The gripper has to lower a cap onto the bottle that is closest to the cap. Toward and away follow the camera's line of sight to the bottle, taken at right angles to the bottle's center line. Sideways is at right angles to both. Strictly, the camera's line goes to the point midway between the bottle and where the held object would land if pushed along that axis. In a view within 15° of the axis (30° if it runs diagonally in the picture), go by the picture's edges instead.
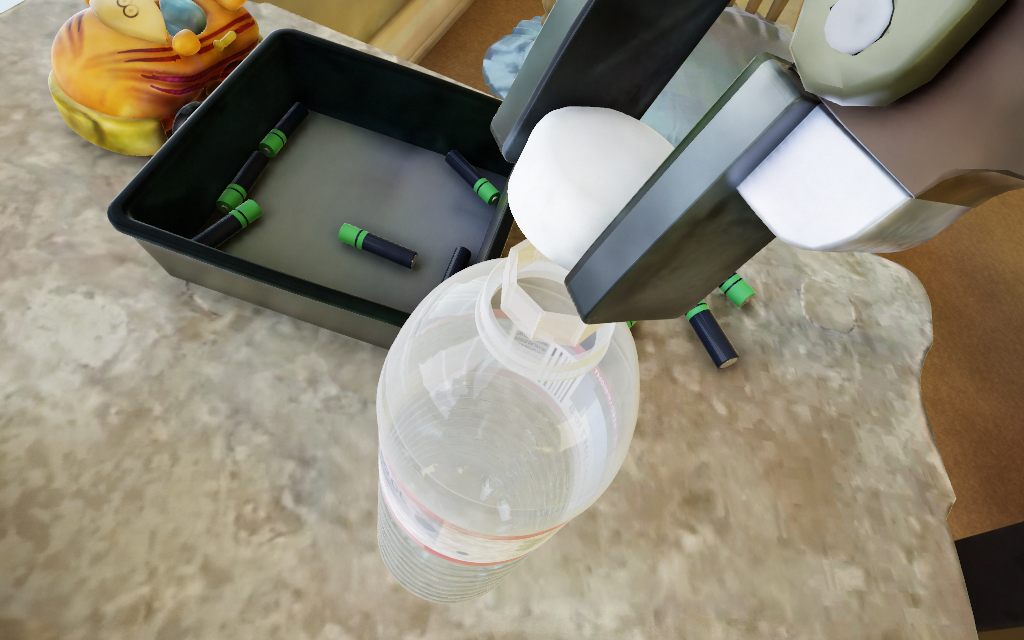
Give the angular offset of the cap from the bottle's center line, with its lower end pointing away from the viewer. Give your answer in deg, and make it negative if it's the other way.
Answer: -4.3

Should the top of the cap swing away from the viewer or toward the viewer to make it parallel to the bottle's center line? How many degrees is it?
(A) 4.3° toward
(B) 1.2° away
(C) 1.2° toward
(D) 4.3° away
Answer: A

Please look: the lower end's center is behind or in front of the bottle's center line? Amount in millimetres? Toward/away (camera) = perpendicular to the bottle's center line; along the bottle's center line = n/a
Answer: in front, 1.8 mm

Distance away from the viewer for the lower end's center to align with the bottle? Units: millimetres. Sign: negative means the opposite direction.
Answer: 1.8

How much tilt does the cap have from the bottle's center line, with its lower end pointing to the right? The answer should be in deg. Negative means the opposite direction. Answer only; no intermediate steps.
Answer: -6.4

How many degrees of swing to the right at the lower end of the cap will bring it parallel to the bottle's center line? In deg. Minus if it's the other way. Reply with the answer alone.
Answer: 6.4

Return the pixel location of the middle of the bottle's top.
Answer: [563, 275]

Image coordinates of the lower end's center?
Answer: [589, 214]

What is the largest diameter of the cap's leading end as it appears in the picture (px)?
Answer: 174 px

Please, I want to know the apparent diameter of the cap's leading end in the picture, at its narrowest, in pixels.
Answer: 111 px

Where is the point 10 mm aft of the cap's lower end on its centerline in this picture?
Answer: [619, 166]

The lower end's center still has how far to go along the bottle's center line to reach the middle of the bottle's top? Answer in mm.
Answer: 17.6 mm

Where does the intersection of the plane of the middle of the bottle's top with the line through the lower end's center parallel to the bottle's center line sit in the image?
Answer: [559, 281]

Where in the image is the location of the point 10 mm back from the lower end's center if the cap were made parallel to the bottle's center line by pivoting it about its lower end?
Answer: [611, 165]
